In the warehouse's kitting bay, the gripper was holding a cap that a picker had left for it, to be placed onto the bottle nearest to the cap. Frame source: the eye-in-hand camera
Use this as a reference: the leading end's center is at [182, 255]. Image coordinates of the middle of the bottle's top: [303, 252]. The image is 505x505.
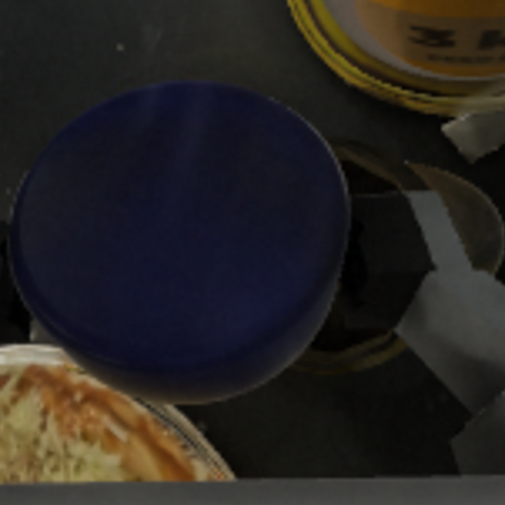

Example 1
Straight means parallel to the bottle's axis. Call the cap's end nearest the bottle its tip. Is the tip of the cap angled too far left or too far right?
Too far left
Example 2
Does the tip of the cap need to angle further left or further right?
Further right
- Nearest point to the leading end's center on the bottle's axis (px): [279, 250]
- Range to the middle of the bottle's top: 12.0 cm
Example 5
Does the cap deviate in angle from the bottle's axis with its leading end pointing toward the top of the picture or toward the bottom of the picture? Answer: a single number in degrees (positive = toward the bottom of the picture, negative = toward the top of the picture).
27
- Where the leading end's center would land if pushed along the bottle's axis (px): [221, 257]
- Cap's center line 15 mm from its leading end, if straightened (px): [147, 254]
